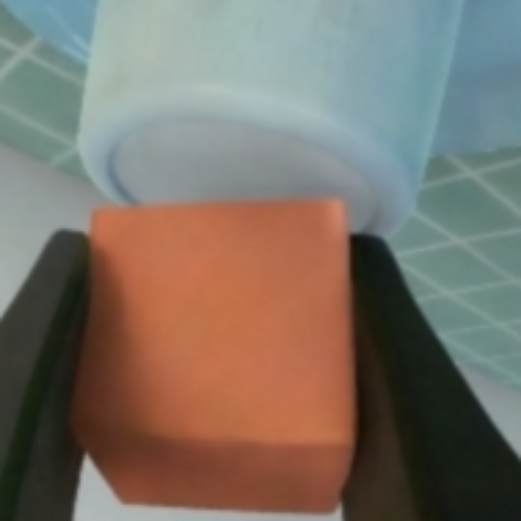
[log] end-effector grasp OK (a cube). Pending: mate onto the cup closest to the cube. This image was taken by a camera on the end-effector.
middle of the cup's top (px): [242, 190]
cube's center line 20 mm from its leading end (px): [221, 390]
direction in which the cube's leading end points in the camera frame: [0.04, -0.88, 0.47]
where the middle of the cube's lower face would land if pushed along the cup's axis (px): [243, 180]

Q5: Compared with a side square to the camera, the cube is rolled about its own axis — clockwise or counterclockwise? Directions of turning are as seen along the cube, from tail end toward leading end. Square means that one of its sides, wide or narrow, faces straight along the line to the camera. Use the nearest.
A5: counterclockwise

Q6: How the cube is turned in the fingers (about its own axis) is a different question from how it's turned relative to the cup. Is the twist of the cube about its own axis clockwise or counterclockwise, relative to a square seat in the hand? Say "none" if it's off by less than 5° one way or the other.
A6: counterclockwise

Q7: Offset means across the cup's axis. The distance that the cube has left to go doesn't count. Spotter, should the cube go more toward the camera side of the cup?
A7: No

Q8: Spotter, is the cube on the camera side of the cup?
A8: Yes

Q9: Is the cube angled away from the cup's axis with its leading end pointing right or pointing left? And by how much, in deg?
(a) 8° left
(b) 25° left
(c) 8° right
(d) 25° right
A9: a

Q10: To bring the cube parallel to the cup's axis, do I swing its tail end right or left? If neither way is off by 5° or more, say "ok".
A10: left

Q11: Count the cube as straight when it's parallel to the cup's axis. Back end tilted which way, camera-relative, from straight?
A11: Toward the camera.

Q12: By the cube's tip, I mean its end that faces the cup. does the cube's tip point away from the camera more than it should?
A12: yes
